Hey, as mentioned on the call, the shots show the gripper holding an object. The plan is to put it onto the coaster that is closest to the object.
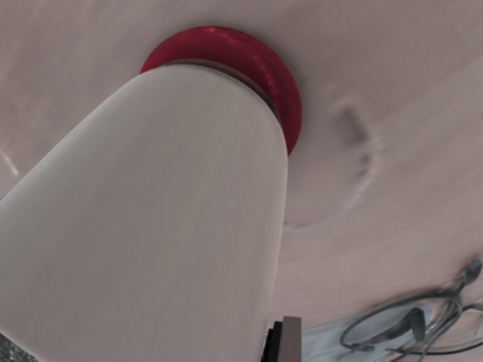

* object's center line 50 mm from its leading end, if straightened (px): (159, 199)
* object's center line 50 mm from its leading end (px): (161, 214)
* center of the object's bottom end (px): (203, 132)

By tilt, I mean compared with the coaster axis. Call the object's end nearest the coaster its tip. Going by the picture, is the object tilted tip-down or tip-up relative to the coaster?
tip-up

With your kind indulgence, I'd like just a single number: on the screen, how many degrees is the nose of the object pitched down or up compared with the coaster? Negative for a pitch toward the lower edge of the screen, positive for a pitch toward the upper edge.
+9°
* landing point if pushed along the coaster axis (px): (209, 122)

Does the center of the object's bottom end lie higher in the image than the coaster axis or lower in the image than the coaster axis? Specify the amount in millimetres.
lower, 4 mm

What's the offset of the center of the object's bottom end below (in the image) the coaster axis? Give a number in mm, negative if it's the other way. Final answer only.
4
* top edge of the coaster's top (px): (213, 25)
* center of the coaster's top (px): (212, 115)
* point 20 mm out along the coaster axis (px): (200, 134)
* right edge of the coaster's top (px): (302, 126)
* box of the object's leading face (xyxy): [132, 57, 283, 187]
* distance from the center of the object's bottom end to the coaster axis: 5 mm
